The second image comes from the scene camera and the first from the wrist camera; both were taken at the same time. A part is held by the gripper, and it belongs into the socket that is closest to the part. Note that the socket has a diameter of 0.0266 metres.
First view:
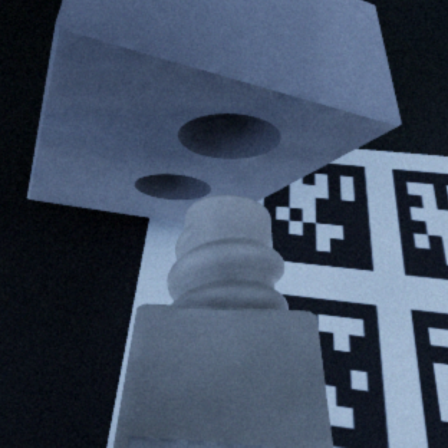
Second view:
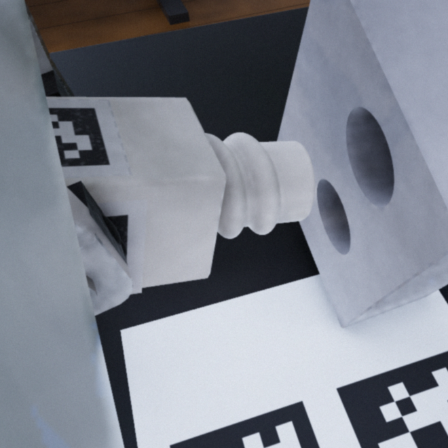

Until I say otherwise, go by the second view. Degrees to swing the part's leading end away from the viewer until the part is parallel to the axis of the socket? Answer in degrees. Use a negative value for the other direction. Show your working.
If it were straight, the part would be seen about 74° from end-on
It's seen about 64° from end-on
Its tail end leans 74 - 64 = 10° toward the viewer, so its leading end points away from the viewer
Answer: -10
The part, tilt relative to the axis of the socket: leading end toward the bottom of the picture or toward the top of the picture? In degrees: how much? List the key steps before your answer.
Leading end at (297, 181)
30 mm back along its center line: (178, 189)
If it were straight, that would be at (180, 215)
The difference has a component of 24.5 px toward the top of the picture
At about 4.36 px/mm, that's 24.5 / 4.36 = 5.6 mm
Its tail end leans asin(5.6 / 30) = 11° that way, so its leading end points toward the bottom of the picture
Answer: 11 degrees down
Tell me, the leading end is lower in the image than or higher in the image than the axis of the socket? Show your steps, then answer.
Leading end at (297, 181), socket at (368, 158)
Gap along the axis ≈ 20.1 mm
Pushed straight in, it lands at (368, 160)
Its miss has a component of 2.5 px toward the bottom of the picture
Scale that way ≈ 3.86 px/mm
Offset = 2.5 / 3.86 = 0.6 mm
Answer: Lower
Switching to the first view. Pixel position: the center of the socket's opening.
(229, 138)
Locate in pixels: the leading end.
(227, 217)
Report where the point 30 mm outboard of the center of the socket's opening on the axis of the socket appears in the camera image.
(226, 260)
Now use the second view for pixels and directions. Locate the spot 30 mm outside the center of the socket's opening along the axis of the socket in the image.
(260, 189)
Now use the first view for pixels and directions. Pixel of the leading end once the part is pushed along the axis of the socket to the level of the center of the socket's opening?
(229, 140)
